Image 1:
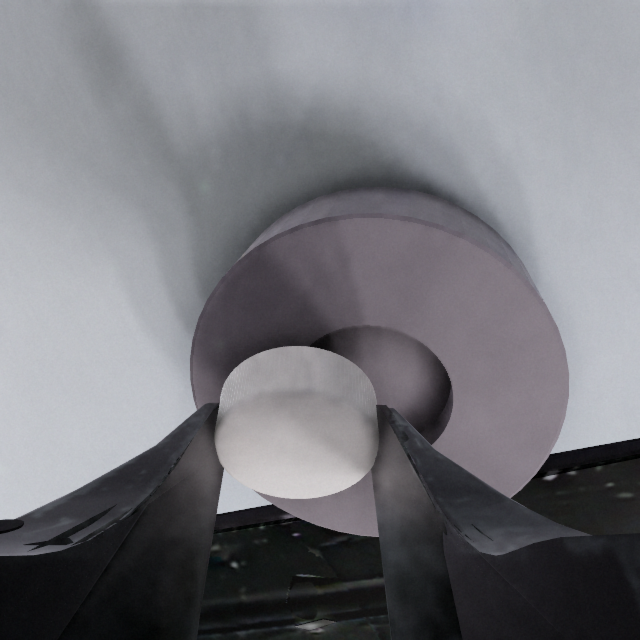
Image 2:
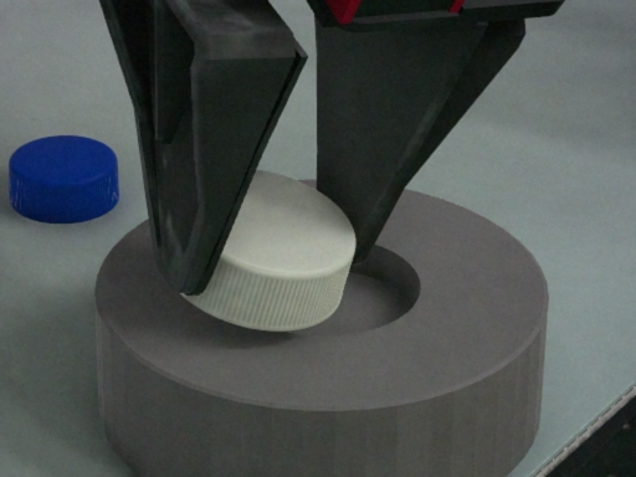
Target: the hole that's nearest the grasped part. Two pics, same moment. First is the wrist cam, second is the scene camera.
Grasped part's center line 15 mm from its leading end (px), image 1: [296, 448]
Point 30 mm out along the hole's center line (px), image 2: [324, 172]
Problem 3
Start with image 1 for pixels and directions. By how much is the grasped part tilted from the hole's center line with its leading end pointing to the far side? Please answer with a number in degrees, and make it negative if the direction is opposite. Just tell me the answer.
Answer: -10
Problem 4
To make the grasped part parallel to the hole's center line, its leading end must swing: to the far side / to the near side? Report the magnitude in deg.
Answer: Far side, 10 degrees
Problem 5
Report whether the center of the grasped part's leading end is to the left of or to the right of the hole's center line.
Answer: Left
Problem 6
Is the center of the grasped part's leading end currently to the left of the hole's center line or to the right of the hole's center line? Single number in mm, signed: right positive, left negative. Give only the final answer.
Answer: -18.9
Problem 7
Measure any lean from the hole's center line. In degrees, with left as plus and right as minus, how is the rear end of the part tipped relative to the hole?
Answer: -10°
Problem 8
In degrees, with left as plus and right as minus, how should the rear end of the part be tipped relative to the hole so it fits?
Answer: +10°
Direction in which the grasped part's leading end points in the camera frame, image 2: [-0.25, 0.80, 0.55]
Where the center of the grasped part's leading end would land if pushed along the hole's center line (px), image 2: [251, 304]
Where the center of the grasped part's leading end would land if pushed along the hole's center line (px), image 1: [303, 389]
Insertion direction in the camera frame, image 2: [-0.01, 0.87, 0.49]
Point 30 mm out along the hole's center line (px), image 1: [360, 468]
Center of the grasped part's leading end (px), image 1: [298, 405]
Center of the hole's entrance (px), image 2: [322, 284]
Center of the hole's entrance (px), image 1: [369, 399]
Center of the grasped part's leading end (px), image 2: [251, 274]
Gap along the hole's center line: 8.1 mm
